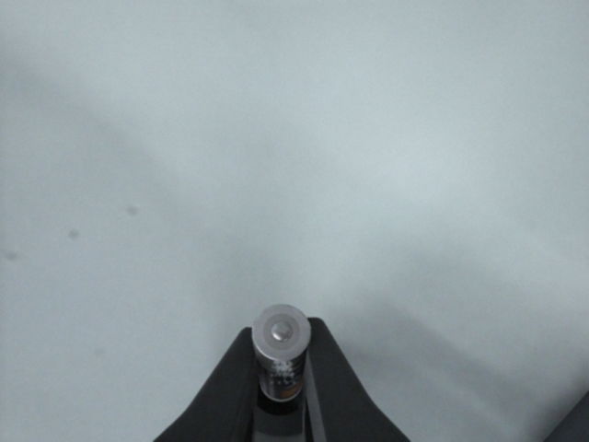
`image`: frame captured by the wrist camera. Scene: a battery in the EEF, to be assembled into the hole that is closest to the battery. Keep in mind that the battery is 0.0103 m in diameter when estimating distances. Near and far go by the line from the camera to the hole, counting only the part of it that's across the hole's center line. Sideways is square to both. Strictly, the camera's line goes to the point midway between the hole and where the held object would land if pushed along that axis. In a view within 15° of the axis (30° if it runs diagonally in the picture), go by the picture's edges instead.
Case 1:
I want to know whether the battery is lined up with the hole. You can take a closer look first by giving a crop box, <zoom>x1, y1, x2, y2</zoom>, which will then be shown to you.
<zoom>210, 230, 410, 430</zoom>
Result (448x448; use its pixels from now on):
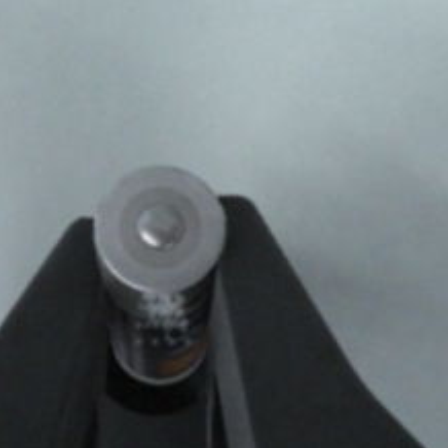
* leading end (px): [159, 336]
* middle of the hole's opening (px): [152, 348]
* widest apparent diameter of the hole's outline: 137 px
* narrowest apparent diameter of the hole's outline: 124 px
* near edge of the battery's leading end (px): [141, 382]
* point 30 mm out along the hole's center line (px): [216, 202]
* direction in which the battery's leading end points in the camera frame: [-0.02, 0.45, 0.89]
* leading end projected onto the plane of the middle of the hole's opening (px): [155, 347]
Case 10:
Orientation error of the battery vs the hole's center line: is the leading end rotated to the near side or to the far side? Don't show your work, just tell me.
far side
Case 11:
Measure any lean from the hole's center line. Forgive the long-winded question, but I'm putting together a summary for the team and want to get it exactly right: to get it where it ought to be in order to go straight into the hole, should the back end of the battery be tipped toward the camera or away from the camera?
Away
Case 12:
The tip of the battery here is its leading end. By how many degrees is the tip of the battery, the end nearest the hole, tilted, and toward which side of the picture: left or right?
4.5° to the right
